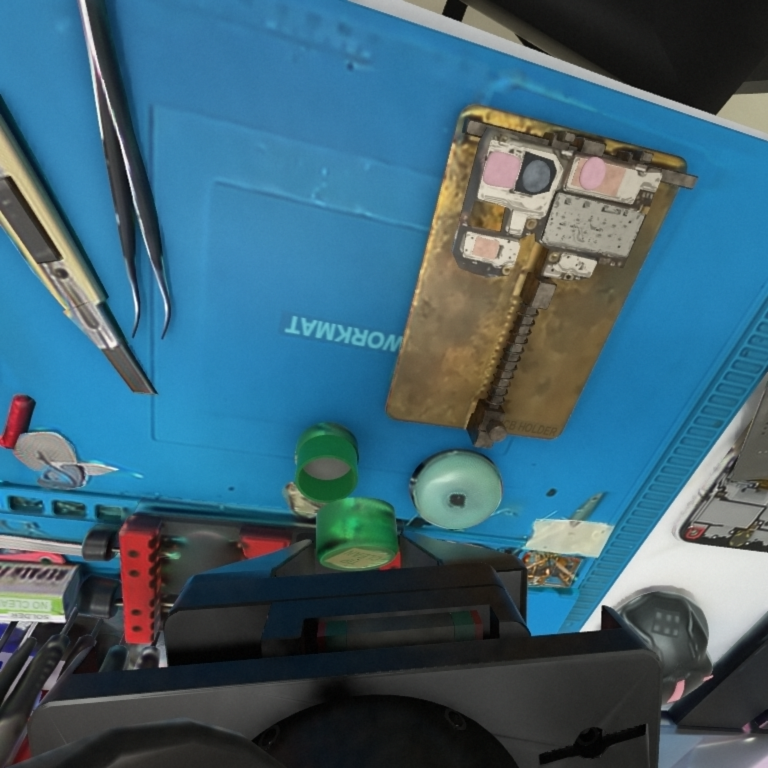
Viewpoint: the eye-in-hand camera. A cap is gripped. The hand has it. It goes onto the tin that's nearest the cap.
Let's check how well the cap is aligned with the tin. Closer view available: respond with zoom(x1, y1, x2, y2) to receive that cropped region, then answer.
zoom(280, 410, 490, 620)
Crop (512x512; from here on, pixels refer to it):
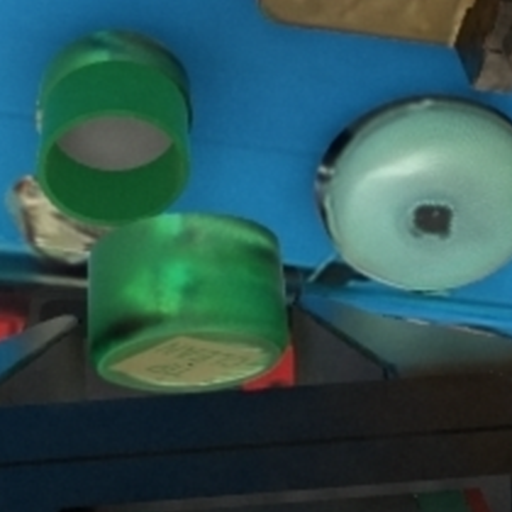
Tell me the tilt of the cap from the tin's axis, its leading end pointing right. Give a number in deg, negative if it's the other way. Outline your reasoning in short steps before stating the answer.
Leading end at (185, 254)
10 mm back along its center line: (188, 317)
If it were straight, that would be at (187, 304)
The difference has a component of 0.8 px right
At about 6.69 px/mm, that's 0.8 / 6.69 = 0.1 mm
Its back end leans asin(0.1 / 10) = 1° that way, so its leading end points left
Final answer: -1
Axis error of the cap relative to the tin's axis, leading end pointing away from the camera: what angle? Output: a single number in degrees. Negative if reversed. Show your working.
If it were straight, the cap would be seen about 45° from end-on
It's seen about 67° from end-on
Its back end leans 67 - 45 = 22° farther from the camera, so its leading end points closer to the camera
Final answer: -22
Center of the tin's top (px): (113, 170)
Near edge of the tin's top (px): (111, 108)
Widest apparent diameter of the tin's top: 155 px
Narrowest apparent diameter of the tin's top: 117 px
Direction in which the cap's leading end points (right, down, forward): [-0.08, -0.78, 0.62]
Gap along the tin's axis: 20.9 mm
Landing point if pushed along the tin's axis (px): (180, 165)
